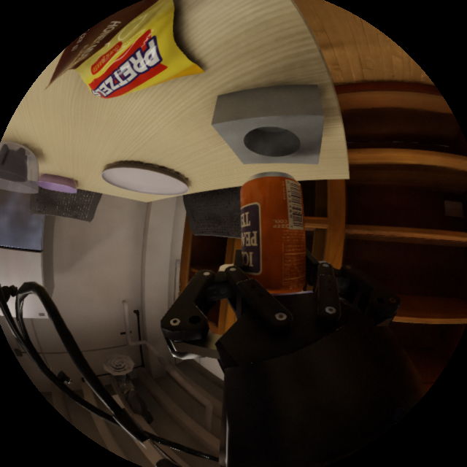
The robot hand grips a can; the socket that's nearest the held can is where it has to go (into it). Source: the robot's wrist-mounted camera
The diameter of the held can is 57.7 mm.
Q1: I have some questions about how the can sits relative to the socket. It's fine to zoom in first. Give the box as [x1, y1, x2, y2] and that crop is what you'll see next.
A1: [130, 80, 370, 320]
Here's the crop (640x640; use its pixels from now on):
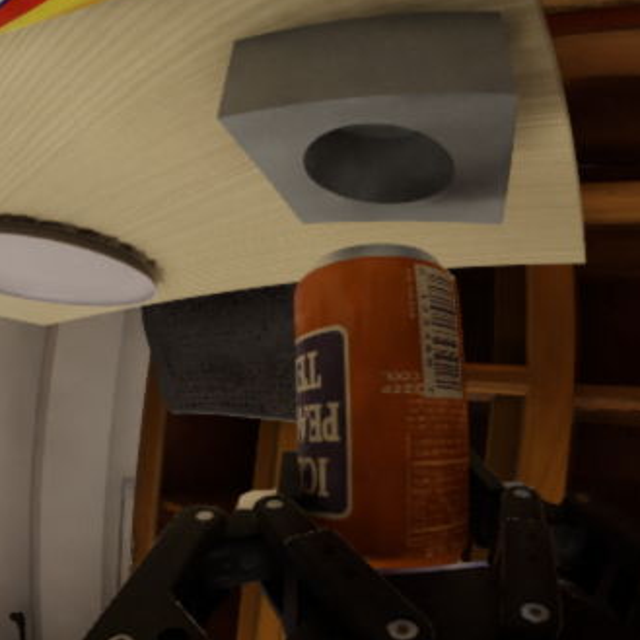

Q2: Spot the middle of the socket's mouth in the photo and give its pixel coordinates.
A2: (379, 168)

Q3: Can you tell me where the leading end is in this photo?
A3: (374, 269)

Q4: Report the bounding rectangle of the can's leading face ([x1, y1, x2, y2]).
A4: [308, 241, 439, 290]

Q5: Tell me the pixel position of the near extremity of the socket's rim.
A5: (380, 123)

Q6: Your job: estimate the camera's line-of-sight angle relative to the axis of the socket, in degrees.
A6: 57

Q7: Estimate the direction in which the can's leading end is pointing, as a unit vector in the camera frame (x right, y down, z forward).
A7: [-0.01, -1.00, 0.08]

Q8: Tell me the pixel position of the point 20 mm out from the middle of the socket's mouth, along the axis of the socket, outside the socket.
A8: (377, 213)

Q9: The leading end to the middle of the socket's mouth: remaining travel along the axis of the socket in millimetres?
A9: 42.5 mm

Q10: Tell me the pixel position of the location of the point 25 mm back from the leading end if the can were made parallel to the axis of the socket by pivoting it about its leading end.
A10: (369, 337)

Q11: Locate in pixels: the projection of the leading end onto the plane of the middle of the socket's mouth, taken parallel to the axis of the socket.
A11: (378, 170)

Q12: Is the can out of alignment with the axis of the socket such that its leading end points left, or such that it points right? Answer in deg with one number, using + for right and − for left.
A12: -7

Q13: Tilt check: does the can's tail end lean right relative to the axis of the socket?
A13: yes

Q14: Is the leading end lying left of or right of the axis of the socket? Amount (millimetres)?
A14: 0.1 mm left

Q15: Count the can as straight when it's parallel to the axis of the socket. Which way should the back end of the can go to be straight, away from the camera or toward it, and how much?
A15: Away from the camera, 2 degrees.

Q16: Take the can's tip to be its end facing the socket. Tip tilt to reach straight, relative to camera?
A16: 2° toward the camera.

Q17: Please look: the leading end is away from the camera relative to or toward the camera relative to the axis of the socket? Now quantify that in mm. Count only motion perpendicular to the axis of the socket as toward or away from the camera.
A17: 0.9 mm away
